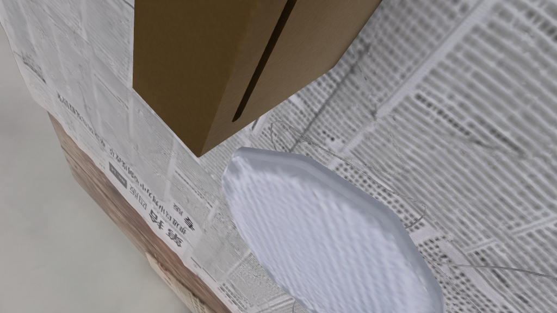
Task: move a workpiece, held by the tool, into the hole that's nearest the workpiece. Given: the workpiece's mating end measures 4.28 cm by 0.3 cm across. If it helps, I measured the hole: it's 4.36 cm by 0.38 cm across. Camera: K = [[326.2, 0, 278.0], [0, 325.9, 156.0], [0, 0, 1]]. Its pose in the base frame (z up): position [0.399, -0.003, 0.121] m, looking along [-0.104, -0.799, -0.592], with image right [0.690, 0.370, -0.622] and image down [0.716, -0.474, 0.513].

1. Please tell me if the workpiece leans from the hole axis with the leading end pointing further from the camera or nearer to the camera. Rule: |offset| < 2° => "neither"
neither
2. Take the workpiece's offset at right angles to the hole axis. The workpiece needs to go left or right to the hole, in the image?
Right
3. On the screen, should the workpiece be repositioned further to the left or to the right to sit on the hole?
It should be repositioned further to the right.
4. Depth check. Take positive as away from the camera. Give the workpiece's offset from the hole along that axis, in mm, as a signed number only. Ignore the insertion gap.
-5.0
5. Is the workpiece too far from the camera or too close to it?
Too close to the camera, by 5.0 mm.
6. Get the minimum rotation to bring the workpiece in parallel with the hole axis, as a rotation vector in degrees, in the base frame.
[0, 0, 1]
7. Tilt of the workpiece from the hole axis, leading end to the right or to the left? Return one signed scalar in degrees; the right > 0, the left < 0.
+0.7
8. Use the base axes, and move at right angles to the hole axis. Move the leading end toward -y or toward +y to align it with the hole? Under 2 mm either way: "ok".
+y
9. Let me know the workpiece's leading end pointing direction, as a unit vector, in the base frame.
[-1.00, 0.01, 0.00]
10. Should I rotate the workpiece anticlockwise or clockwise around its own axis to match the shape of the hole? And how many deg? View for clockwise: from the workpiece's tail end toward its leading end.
Clockwise, 1.4°
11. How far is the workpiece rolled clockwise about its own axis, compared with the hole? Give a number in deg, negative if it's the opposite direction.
-1.4
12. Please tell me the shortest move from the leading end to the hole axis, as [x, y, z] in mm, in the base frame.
[0.0, 8.0, -18.7]
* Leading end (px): (228, 162)
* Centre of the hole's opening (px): (259, 69)
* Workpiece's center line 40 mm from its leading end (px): (357, 302)
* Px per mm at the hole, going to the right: 4.2
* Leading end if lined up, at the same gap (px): (293, 104)
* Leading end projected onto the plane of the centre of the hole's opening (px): (192, 124)
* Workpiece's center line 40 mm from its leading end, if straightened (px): (359, 301)
